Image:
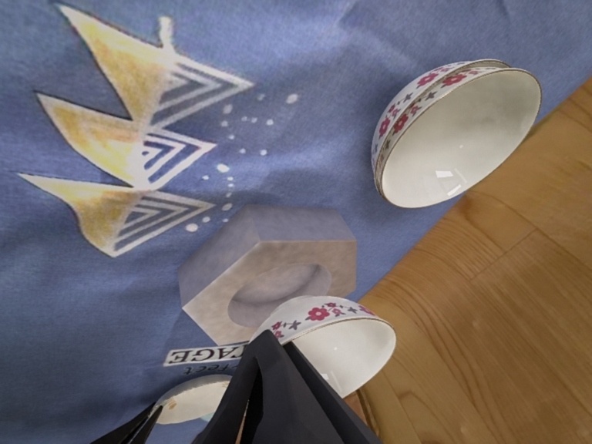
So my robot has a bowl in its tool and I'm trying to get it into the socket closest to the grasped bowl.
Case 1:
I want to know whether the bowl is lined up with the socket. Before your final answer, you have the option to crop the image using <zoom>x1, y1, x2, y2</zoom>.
<zoom>80, 110, 380, 410</zoom>
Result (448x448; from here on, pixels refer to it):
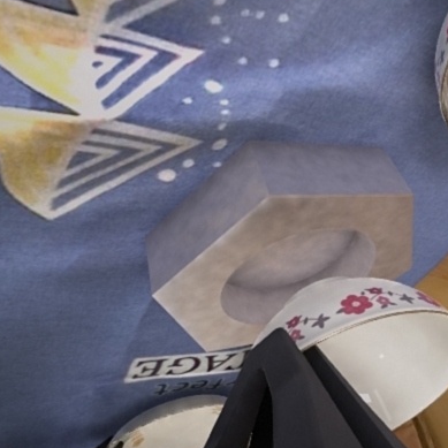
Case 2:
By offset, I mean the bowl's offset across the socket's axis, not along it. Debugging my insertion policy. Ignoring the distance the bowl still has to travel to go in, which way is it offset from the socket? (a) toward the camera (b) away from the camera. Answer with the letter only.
a
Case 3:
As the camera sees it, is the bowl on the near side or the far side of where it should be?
the near side
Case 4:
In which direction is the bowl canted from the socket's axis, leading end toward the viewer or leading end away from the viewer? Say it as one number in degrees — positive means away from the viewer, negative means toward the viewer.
8
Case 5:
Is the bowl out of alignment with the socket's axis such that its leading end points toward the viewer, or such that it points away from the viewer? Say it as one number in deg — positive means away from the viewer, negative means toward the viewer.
8
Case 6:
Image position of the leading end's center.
(323, 308)
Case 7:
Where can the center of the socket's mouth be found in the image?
(301, 280)
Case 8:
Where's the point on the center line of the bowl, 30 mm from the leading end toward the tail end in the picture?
(350, 375)
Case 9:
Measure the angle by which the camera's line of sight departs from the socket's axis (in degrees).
62°
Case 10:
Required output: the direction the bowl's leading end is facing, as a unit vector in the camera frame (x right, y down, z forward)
[-0.33, -0.58, 0.74]
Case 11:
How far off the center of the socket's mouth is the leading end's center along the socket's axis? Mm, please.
33.4 mm
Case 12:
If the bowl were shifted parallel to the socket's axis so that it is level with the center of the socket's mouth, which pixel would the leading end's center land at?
(298, 244)
